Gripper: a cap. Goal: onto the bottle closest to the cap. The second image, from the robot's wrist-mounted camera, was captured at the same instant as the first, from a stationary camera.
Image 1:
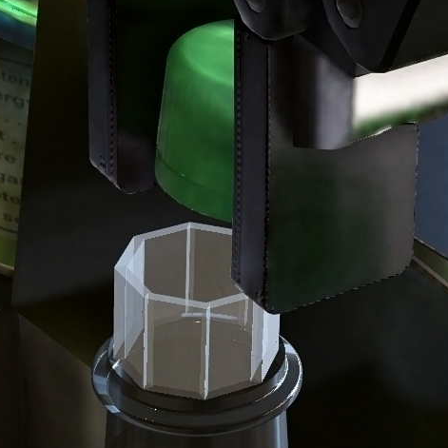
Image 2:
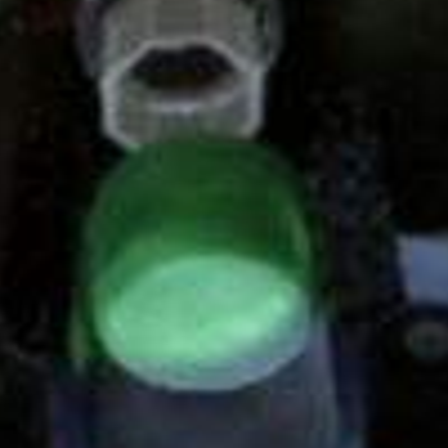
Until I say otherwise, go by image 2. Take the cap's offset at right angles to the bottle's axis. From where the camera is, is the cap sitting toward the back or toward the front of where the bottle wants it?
back

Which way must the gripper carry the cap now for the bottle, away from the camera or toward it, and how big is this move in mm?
Toward the camera, 9.2 mm.

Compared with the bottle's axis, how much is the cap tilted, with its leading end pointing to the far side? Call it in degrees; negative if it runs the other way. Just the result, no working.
-6

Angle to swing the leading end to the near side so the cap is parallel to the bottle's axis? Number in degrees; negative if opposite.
-6
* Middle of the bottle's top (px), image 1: [198, 264]
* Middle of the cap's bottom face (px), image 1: [257, 180]
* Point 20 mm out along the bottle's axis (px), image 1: [201, 121]
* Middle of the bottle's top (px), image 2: [182, 103]
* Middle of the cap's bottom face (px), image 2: [201, 208]
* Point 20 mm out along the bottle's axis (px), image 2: [188, 215]
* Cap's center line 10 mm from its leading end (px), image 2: [205, 274]
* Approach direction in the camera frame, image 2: [-0.08, -0.46, 0.88]
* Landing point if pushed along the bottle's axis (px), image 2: [198, 161]
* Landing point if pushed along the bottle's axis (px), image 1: [256, 240]

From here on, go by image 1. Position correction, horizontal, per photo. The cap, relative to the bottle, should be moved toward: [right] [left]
Left

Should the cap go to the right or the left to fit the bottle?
It should go to the left.
